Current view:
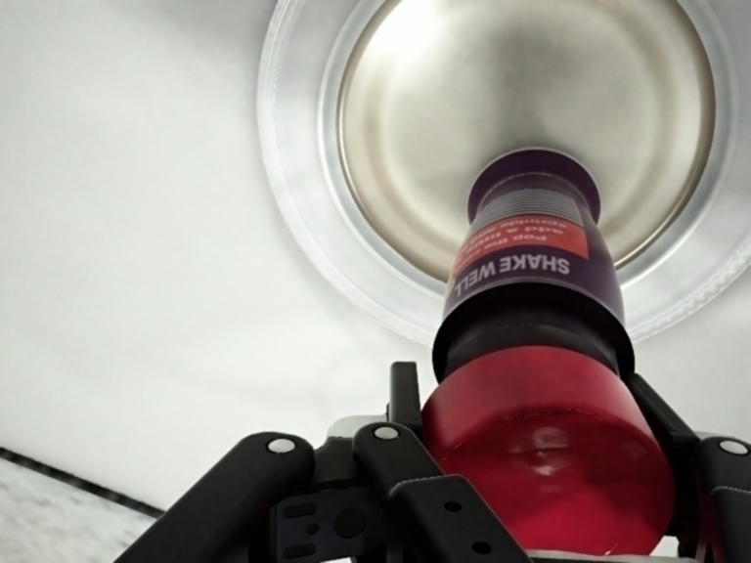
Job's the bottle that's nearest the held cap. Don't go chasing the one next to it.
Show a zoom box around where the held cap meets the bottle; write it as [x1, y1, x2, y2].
[300, 163, 700, 563]
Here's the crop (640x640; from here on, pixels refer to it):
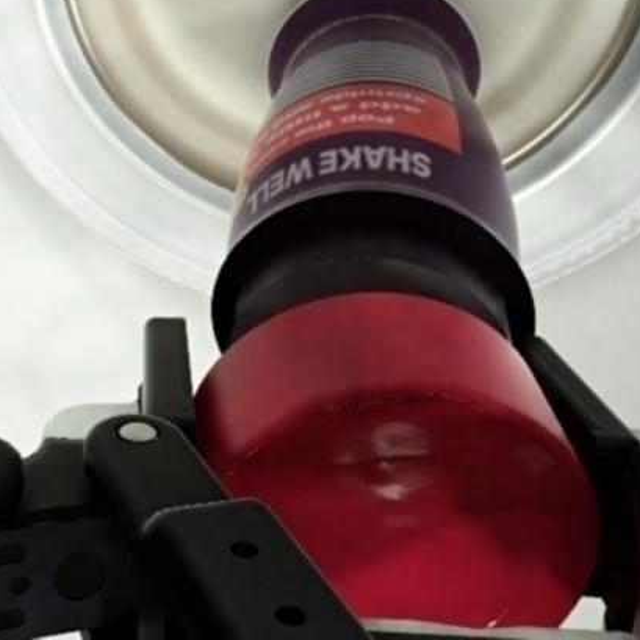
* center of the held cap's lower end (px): (360, 445)
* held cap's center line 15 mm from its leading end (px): (382, 521)
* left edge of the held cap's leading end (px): (182, 453)
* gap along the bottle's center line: 15.1 mm
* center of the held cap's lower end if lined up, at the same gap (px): (365, 444)
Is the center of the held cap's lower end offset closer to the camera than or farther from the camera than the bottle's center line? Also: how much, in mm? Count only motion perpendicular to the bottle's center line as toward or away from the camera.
0.2 mm farther
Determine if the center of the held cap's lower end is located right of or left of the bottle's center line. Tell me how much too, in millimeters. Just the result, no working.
0.6 mm left
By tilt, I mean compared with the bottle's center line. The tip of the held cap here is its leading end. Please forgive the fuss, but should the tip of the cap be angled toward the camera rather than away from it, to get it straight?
Yes
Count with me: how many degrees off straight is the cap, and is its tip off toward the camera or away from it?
6 degrees, away from the camera.
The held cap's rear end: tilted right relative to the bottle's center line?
yes
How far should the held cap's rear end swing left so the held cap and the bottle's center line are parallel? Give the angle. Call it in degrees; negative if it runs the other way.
+11
